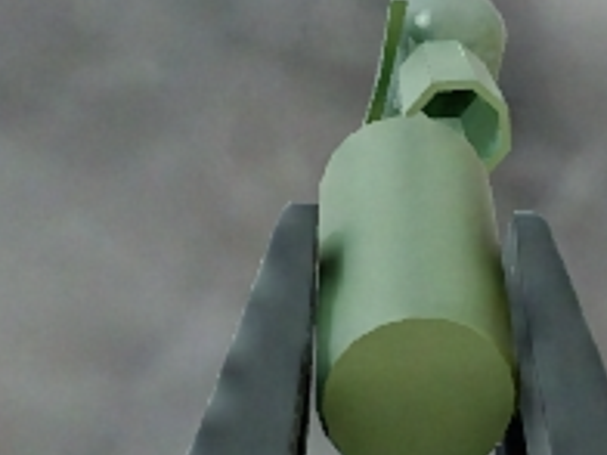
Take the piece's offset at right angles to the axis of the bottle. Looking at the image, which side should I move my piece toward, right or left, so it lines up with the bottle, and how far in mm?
Right, 8.0 mm

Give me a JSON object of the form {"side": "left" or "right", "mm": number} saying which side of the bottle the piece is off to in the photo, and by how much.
{"side": "left", "mm": 8.0}

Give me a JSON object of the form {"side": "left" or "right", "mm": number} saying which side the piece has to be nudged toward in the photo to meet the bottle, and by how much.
{"side": "right", "mm": 8.0}

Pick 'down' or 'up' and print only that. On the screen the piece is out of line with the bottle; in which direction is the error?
down

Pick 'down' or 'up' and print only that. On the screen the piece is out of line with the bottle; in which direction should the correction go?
up

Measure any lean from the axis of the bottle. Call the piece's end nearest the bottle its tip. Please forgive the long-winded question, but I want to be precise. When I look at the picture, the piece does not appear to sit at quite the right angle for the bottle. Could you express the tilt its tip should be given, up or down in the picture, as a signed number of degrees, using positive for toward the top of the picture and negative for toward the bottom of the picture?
-9°

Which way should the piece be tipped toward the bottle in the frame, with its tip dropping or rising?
dropping
